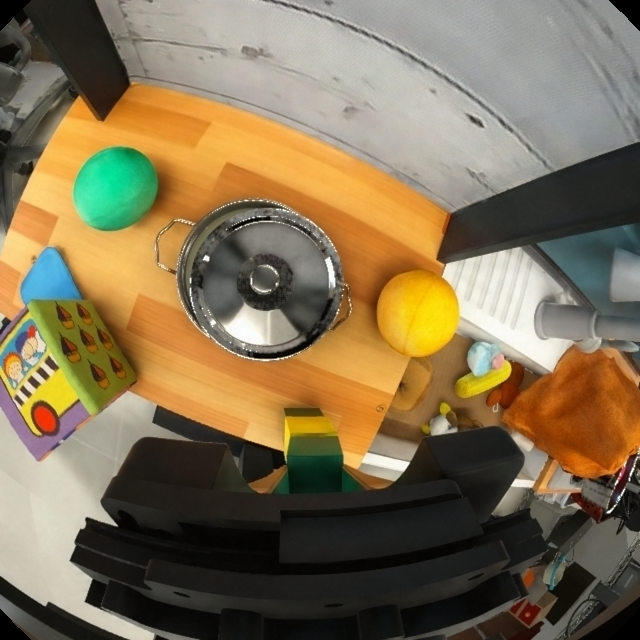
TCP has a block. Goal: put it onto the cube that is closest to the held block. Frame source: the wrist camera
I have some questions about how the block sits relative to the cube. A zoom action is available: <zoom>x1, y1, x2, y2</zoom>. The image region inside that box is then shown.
<zoom>260, 410, 360, 510</zoom>
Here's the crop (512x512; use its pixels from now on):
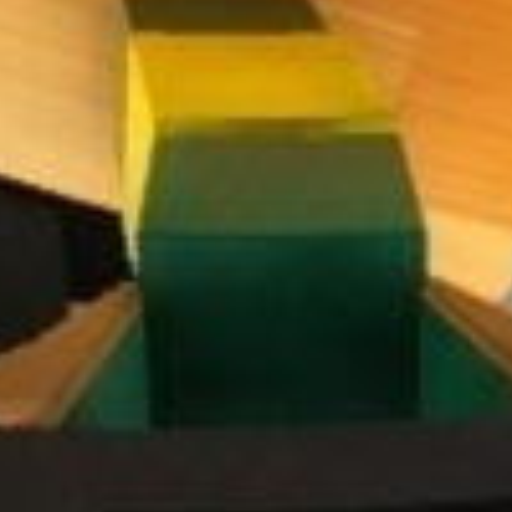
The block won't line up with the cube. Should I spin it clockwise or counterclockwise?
Spin it 3° clockwise.
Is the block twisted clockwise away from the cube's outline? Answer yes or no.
No
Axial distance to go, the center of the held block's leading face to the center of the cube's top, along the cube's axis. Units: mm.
4 mm
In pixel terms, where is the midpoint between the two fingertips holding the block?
(269, 311)
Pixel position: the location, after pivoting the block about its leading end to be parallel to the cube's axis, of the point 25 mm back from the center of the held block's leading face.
(321, 356)
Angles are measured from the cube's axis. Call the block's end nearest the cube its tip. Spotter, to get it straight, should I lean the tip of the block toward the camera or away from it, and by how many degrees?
Toward the camera, 7°
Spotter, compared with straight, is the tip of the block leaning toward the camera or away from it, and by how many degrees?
Away from the camera, 7°
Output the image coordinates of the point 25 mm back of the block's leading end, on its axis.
(281, 341)
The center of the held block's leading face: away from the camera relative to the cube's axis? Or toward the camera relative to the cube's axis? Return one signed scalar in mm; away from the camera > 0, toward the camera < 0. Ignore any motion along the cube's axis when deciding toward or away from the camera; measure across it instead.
0
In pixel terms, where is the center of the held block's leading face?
(277, 243)
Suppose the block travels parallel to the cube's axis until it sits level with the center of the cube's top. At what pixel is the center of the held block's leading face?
(271, 226)
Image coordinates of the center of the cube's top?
(270, 227)
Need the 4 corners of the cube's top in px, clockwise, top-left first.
(152, 119), (400, 115), (379, 321), (144, 330)
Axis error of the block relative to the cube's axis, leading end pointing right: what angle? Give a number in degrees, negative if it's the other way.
7
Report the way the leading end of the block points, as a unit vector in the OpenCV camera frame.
[-0.04, 0.02, 1.00]
